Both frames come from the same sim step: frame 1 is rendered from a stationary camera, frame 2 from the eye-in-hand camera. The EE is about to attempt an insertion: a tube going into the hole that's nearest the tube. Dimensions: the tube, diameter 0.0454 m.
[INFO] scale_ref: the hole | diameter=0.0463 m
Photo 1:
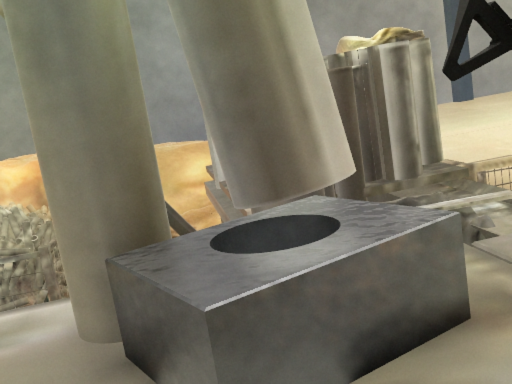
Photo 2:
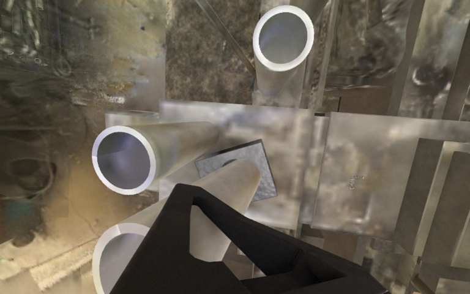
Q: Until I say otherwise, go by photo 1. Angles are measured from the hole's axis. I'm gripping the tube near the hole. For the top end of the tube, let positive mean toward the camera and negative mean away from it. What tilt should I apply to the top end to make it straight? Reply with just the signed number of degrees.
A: 3
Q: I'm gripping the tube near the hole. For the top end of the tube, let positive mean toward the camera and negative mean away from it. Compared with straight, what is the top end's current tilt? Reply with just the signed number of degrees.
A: -3
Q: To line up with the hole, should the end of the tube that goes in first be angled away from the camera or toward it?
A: away
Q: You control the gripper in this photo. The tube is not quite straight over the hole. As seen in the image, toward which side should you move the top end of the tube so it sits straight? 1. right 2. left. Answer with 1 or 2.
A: 1
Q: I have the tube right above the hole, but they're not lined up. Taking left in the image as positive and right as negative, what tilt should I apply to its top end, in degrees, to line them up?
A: -8°
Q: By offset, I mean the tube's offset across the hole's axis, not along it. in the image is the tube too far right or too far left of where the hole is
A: too far right
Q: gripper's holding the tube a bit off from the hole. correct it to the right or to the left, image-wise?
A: to the left
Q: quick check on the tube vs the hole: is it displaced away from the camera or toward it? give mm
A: away from the camera, 6.8 mm
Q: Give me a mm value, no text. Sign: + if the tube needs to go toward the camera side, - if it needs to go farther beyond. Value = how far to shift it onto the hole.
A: 6.8
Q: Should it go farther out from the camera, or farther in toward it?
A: Farther in toward the camera, 6.8 mm.
